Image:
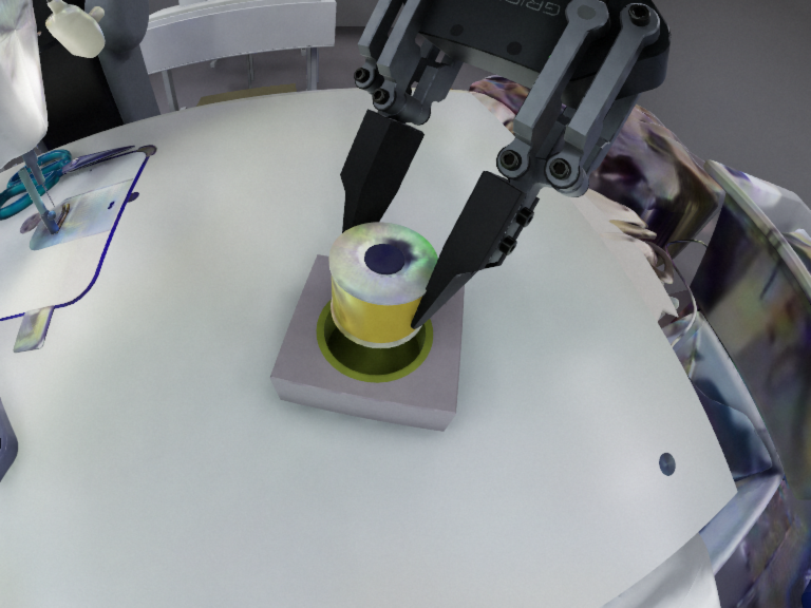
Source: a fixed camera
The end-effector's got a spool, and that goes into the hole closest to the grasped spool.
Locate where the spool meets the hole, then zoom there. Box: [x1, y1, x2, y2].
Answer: [280, 180, 500, 400]
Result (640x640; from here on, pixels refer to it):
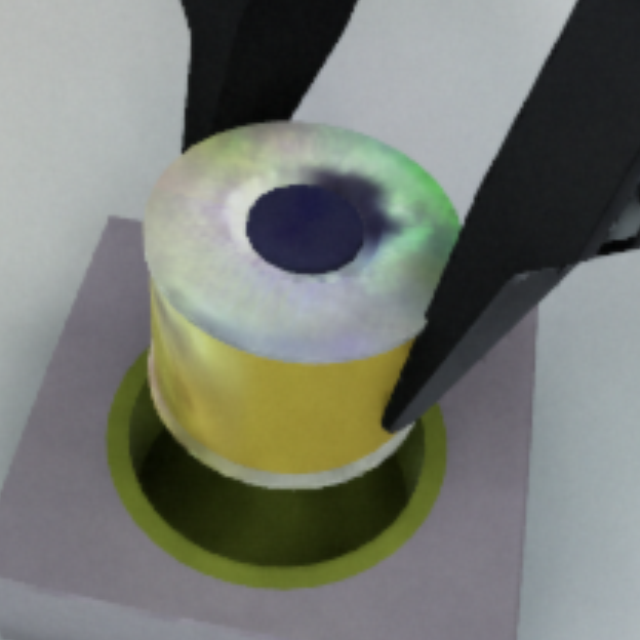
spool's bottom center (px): (286, 370)
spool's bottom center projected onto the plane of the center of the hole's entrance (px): (283, 406)
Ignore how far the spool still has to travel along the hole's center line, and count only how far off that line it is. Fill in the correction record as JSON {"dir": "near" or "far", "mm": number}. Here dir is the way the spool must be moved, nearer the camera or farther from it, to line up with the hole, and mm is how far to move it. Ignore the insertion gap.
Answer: {"dir": "near", "mm": 5}
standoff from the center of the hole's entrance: 9 mm
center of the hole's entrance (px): (277, 432)
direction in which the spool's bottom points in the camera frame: [-0.14, 0.60, 0.79]
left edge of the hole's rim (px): (130, 419)
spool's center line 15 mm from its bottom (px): (296, 299)
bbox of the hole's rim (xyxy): [129, 317, 425, 566]
